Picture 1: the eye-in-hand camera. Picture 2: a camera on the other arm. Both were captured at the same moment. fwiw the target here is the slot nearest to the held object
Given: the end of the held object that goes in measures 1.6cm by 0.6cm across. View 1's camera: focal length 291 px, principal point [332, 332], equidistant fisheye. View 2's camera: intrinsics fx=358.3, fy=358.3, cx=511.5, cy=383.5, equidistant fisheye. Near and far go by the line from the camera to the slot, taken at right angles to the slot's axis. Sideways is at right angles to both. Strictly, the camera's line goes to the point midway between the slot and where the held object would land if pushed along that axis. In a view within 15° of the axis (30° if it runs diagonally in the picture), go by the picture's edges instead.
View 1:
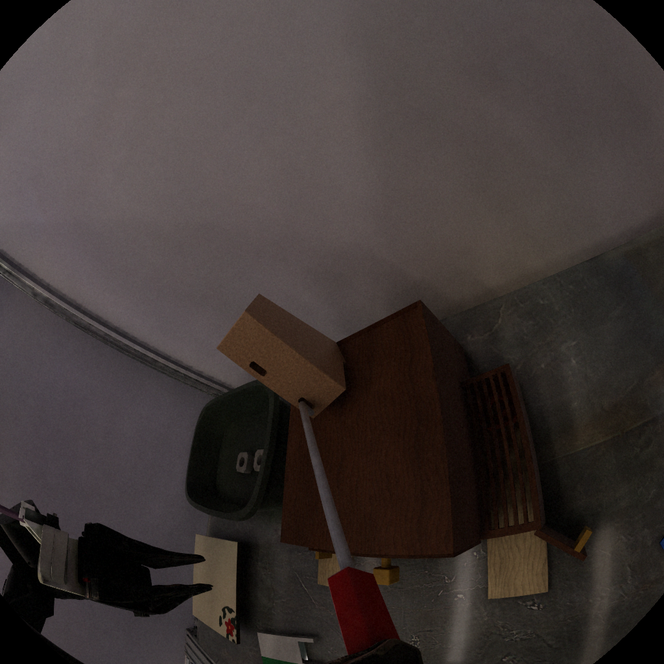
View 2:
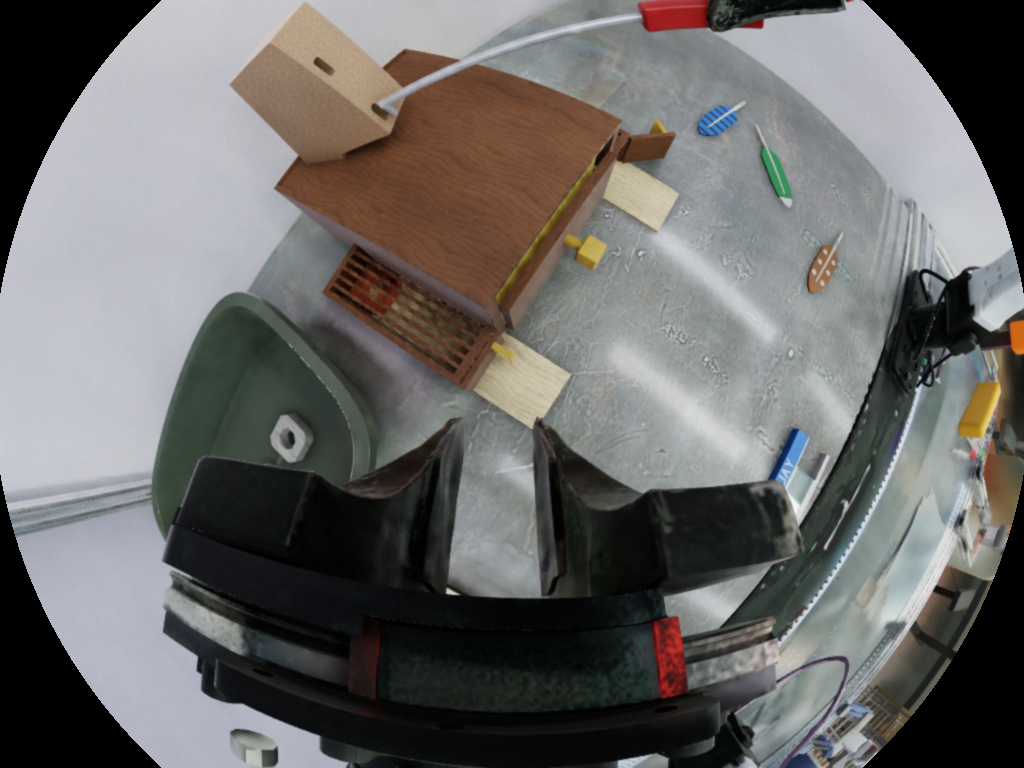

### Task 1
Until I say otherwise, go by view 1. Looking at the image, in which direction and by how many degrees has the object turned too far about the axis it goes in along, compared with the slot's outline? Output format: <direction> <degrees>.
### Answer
clockwise 5.2

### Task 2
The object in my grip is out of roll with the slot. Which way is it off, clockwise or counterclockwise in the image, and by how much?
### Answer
Clockwise, by 5.2°.

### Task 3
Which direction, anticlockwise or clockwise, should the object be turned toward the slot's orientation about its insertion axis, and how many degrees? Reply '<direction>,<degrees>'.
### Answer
anticlockwise,5.2

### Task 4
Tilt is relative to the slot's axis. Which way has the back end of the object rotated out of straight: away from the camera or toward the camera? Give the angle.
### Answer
Toward the camera, 10.3°

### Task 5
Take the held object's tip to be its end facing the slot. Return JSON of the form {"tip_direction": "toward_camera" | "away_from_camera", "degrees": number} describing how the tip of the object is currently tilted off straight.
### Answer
{"tip_direction": "away_from_camera", "degrees": 10.3}

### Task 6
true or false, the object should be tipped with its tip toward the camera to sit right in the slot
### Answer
true

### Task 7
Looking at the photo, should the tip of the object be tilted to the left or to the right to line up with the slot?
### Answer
To the right.

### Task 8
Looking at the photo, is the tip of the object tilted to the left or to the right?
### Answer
To the left.
